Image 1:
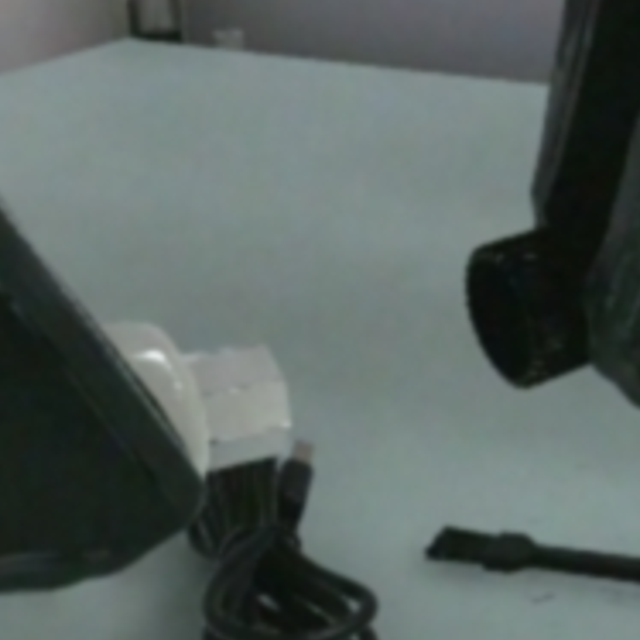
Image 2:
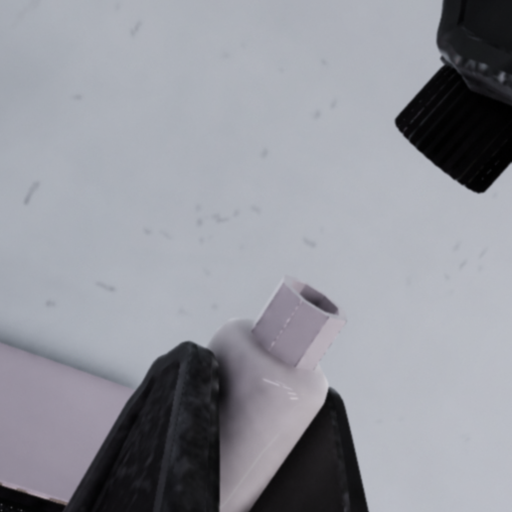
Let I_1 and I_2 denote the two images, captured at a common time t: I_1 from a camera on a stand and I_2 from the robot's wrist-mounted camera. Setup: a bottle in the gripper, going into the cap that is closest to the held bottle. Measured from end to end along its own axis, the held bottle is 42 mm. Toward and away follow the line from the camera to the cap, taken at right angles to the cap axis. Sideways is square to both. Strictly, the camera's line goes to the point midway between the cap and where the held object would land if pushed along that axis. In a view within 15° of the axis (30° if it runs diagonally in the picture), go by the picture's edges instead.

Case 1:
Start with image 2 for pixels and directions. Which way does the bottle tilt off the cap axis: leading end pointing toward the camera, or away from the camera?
Away

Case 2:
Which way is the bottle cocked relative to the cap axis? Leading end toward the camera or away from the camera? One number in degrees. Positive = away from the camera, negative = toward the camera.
7

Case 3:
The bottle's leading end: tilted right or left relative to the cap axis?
Left

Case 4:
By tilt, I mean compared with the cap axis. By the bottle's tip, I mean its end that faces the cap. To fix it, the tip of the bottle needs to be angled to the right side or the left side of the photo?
It needs to be angled to the right side.
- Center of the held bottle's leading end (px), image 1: [263, 398]
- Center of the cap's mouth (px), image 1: [499, 319]
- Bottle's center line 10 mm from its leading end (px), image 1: [173, 417]
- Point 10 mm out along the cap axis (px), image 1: [416, 348]
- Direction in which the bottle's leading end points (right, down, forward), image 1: [0.86, -0.19, 0.47]
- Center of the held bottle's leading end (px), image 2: [315, 297]
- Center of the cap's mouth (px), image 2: [437, 157]
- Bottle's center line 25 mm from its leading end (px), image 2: [231, 424]
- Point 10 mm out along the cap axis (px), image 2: [390, 209]
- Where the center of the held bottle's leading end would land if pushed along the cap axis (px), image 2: [439, 159]
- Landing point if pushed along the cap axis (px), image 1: [499, 316]

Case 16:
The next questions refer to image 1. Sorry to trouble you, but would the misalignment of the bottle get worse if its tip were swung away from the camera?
Yes

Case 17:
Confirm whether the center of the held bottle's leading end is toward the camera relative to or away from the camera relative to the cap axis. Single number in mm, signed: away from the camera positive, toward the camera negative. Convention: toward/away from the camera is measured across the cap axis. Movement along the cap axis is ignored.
-0.4

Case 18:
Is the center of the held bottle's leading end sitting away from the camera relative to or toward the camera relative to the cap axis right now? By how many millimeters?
Toward, 0.4 mm
